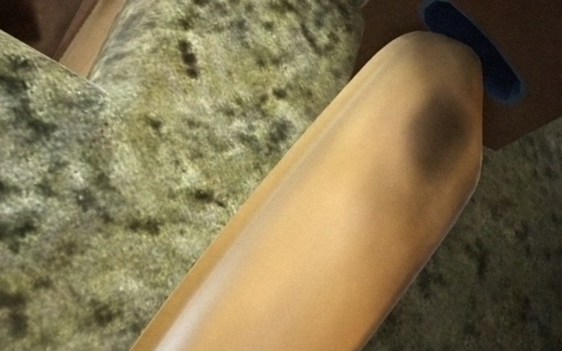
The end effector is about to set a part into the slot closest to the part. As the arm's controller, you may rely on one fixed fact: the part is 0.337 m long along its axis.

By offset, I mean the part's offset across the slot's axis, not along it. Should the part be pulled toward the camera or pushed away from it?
pushed

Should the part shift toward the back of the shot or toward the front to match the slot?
Toward the back

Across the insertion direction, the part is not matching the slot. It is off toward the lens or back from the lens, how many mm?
Toward the lens, 2.2 mm.

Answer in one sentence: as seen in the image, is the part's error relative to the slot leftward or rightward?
Its error is leftward.

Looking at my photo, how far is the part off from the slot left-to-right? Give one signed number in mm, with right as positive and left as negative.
-1.6 mm

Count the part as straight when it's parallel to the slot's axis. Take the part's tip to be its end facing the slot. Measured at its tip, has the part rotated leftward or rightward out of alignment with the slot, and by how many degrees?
Rightward, 3°
